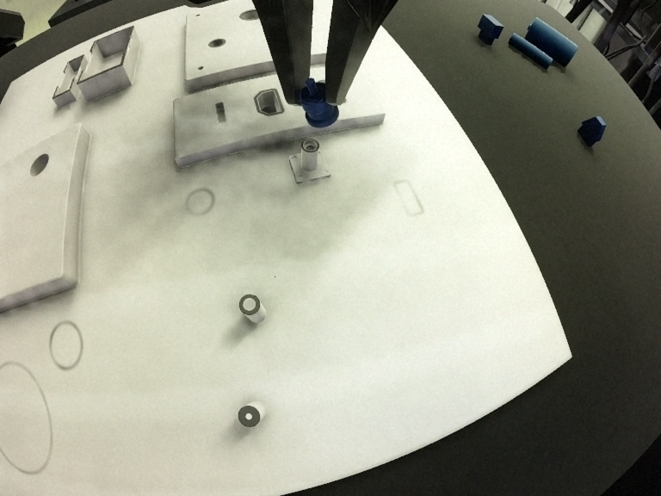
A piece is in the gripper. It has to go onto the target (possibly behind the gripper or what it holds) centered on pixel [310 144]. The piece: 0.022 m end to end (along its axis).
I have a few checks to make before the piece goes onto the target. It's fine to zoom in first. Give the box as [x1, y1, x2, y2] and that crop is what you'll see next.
[260, 60, 380, 180]
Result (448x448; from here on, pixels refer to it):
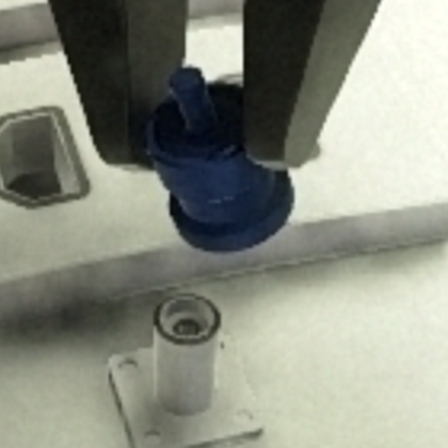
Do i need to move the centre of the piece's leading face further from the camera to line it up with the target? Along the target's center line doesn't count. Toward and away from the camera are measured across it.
No
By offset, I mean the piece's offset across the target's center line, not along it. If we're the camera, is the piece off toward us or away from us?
away from us
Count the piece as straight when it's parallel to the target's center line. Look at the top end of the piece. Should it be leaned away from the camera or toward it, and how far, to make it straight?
Away from the camera, 6 degrees
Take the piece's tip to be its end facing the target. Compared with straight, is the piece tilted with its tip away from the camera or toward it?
It's tilted with its tip away from the camera.
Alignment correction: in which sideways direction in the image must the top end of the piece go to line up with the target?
Right
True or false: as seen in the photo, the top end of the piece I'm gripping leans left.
True
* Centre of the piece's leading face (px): (234, 207)
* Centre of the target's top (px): (187, 317)
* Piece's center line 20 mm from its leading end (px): (189, 87)
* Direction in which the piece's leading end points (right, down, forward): [0.21, 0.28, 0.94]
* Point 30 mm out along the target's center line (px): (194, 133)
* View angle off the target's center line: 41°
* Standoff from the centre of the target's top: 15.1 mm
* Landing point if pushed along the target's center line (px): (227, 292)
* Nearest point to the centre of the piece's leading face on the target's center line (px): (190, 231)
